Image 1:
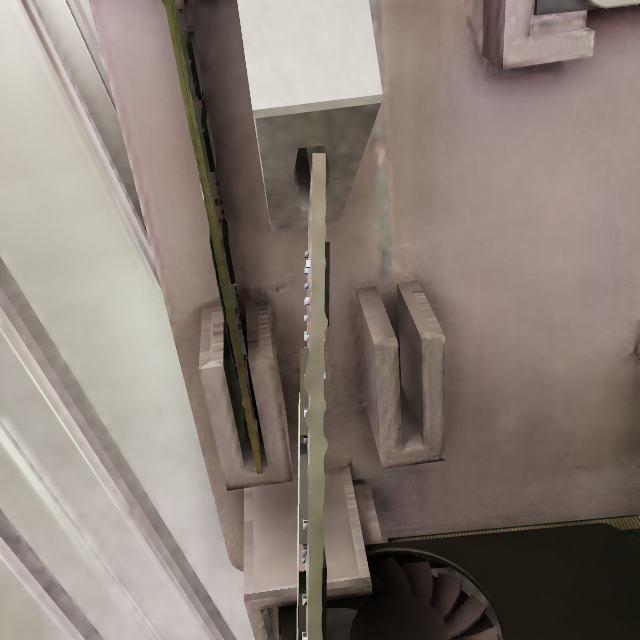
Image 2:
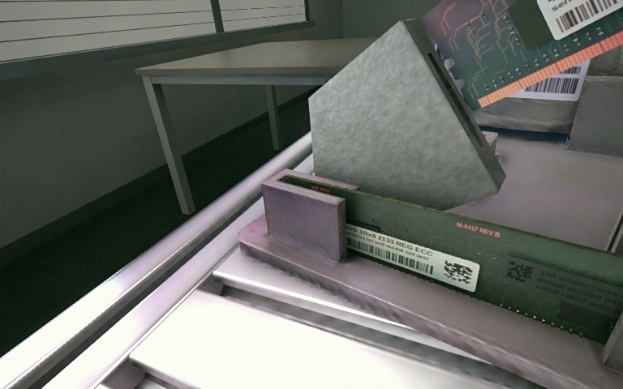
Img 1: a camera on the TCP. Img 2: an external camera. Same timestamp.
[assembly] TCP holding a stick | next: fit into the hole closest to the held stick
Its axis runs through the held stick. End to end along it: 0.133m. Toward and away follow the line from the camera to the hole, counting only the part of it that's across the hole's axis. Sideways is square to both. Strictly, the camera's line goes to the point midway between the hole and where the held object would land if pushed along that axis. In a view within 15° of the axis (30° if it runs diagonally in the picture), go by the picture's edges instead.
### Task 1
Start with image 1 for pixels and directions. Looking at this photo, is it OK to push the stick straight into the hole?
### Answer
No. Swing the stick's back end 9° right, pivoting on its leading end. Move the stick 10 mm away from the camera. Then guide it straight in.
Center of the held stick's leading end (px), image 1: [315, 186]
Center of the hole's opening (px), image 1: [312, 183]
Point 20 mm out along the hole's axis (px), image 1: [333, 333]
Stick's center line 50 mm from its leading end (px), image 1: [311, 616]
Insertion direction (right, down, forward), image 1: [-0.14, -0.99, 0.05]
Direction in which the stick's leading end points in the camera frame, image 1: [0.01, -1.00, 0.02]
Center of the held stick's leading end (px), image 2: [448, 64]
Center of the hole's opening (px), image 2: [456, 101]
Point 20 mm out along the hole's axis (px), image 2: [529, 60]
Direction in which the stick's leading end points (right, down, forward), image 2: [-0.55, 0.23, 0.81]
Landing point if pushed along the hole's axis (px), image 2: [439, 70]
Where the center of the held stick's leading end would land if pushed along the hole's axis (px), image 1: [311, 162]
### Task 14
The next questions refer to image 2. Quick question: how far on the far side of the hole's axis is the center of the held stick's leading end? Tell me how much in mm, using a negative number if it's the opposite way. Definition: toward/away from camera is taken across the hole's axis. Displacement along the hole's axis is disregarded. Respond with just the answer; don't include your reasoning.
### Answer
0
